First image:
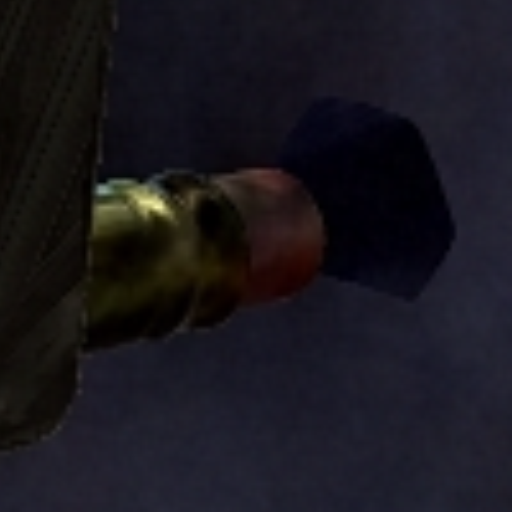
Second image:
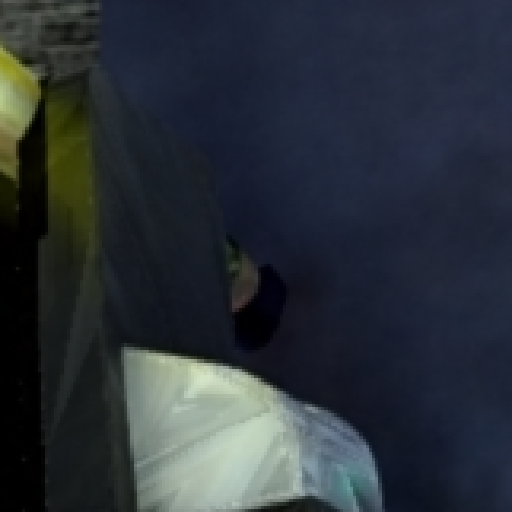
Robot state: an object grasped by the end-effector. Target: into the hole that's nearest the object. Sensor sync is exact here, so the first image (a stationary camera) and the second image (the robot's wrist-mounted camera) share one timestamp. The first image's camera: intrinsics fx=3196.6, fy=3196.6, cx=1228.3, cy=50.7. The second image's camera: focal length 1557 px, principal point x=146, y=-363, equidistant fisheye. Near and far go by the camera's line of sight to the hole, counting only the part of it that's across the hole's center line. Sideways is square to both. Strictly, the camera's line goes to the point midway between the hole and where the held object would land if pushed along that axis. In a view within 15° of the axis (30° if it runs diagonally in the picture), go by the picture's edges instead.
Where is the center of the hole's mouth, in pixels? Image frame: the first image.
x=359, y=206

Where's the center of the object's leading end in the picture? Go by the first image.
x=284, y=232

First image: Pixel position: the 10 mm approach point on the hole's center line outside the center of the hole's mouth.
x=223, y=265

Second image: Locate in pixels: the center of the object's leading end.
x=233, y=285

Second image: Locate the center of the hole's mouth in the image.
x=244, y=308

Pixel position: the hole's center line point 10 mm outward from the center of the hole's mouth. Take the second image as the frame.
x=181, y=273

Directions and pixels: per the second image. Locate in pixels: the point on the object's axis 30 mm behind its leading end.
x=70, y=163

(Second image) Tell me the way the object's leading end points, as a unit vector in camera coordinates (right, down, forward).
[0.49, 0.64, 0.59]

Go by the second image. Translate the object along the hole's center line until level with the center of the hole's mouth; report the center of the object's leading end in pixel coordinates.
x=255, y=298

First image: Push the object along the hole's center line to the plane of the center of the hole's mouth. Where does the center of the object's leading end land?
x=333, y=211

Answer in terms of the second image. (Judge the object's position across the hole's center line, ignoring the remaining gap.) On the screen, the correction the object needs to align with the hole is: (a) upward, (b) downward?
(b) downward

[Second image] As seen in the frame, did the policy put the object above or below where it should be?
Above

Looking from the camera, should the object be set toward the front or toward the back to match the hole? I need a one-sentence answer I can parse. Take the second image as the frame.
It should be set toward the back.

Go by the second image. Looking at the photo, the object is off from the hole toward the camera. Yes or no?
Yes

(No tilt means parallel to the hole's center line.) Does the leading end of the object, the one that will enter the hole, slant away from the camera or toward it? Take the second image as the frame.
away

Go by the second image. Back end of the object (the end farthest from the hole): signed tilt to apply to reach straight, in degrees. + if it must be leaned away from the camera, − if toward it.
9.9°

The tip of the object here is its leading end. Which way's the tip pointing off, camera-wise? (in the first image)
Toward the camera.

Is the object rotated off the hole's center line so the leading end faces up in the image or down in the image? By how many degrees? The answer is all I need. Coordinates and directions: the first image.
down, 8.8°

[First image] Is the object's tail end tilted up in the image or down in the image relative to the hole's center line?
up
